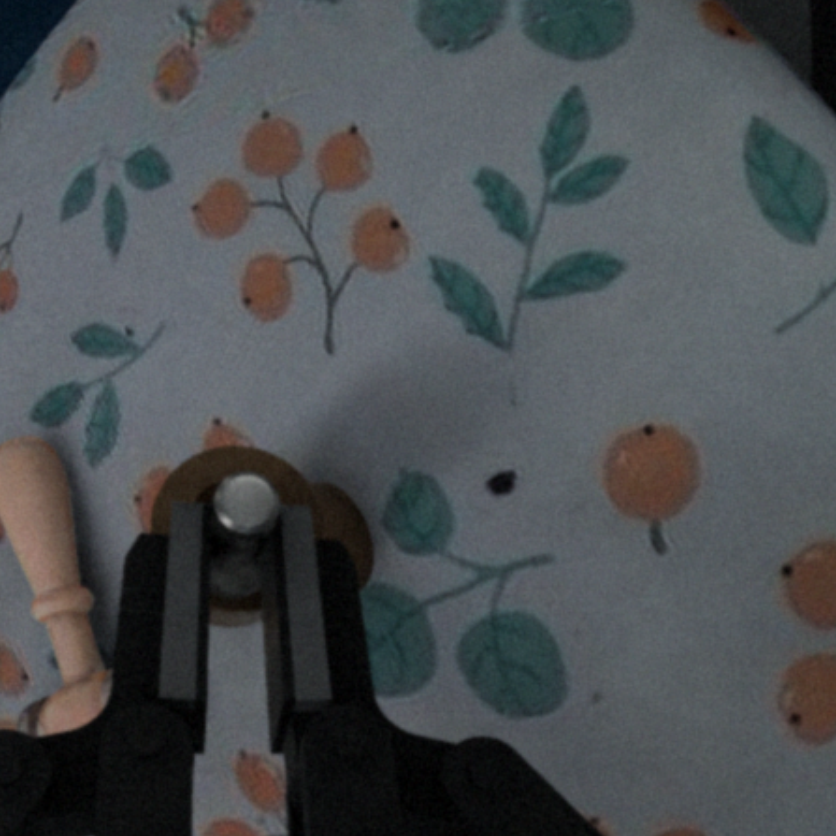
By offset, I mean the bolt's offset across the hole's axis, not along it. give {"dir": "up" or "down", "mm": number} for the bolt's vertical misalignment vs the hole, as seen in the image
{"dir": "down", "mm": 7.6}
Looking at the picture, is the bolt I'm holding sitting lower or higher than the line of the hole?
lower
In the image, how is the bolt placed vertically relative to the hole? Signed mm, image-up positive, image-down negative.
-7.6 mm
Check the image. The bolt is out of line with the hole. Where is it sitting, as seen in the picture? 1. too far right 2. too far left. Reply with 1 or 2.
2
